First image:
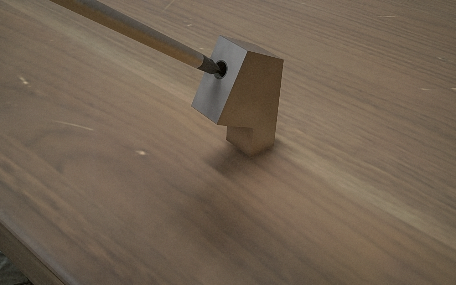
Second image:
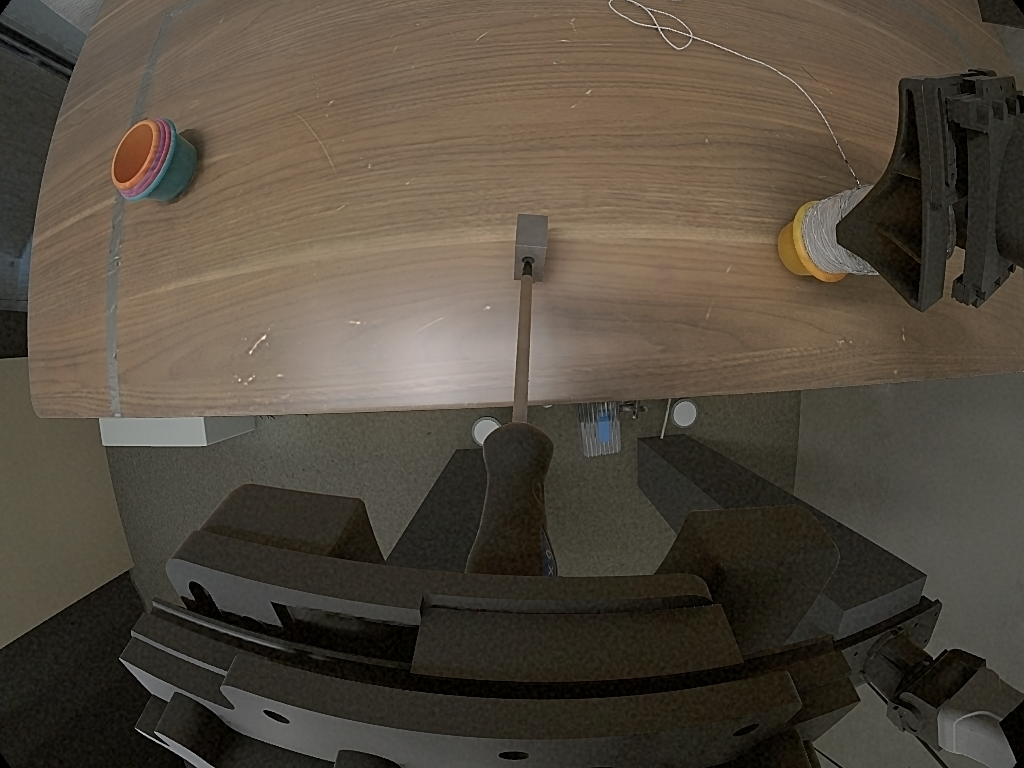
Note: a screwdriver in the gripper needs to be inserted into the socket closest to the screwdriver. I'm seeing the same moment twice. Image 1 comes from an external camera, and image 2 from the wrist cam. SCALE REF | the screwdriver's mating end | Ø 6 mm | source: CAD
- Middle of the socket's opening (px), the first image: (220, 69)
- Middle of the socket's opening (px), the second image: (528, 260)

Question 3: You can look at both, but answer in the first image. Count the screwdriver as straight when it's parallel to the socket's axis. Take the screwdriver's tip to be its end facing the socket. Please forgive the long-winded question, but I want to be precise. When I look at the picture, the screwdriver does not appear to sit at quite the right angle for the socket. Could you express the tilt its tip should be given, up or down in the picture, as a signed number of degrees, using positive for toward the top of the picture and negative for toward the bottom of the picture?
+9.4°
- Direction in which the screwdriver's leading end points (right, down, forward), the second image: [0.06, -0.85, 0.53]

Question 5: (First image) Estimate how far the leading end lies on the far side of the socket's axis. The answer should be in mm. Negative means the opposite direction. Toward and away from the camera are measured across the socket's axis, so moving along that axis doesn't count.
0.4

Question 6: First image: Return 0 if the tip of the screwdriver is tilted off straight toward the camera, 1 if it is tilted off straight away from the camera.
1

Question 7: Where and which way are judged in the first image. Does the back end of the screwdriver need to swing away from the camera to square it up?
Yes
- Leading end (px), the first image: (218, 70)
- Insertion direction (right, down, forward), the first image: [0.65, 0.02, 0.76]

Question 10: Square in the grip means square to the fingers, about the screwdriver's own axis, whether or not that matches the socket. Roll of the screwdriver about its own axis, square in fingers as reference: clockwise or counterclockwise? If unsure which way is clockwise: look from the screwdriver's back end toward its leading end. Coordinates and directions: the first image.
Clockwise
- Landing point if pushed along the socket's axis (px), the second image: (527, 261)
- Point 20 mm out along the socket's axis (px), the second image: (526, 290)
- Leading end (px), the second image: (527, 261)
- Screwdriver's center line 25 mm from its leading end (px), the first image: (178, 51)
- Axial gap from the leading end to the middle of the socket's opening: 0.2 mm
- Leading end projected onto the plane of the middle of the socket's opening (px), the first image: (219, 70)
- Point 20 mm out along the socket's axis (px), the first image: (184, 62)
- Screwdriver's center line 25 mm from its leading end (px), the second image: (525, 293)
